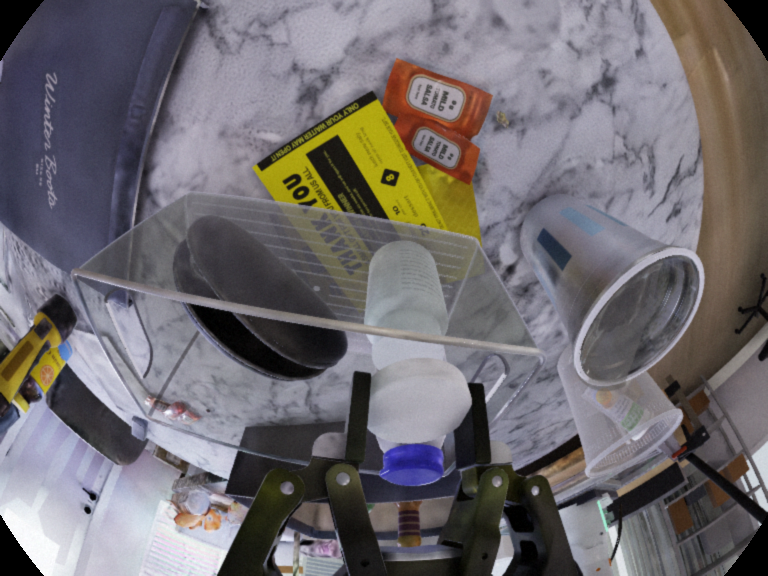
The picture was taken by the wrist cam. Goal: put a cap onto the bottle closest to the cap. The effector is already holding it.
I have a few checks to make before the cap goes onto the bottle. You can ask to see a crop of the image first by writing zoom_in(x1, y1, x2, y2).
zoom_in(250, 270, 510, 530)
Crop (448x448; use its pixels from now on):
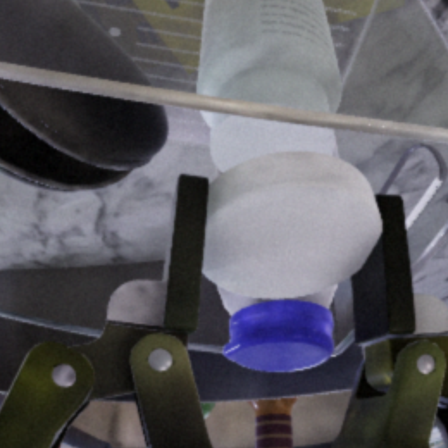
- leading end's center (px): (284, 216)
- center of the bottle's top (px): (272, 149)
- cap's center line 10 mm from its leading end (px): (289, 247)
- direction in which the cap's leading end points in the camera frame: [-0.04, -0.48, 0.88]
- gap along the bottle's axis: 37 mm
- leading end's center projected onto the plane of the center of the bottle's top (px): (276, 118)
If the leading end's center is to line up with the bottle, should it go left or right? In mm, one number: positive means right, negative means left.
-2
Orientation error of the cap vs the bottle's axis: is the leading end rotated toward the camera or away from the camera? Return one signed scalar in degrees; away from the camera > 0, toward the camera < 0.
5
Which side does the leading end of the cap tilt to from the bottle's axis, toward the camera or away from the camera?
away
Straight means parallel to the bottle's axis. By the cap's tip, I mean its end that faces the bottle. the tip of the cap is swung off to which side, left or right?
left
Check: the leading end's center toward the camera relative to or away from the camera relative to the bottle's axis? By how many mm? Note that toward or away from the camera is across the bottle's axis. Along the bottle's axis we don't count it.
toward, 14 mm
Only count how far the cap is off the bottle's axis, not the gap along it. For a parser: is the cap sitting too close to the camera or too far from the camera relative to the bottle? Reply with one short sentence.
It is too close to the camera.
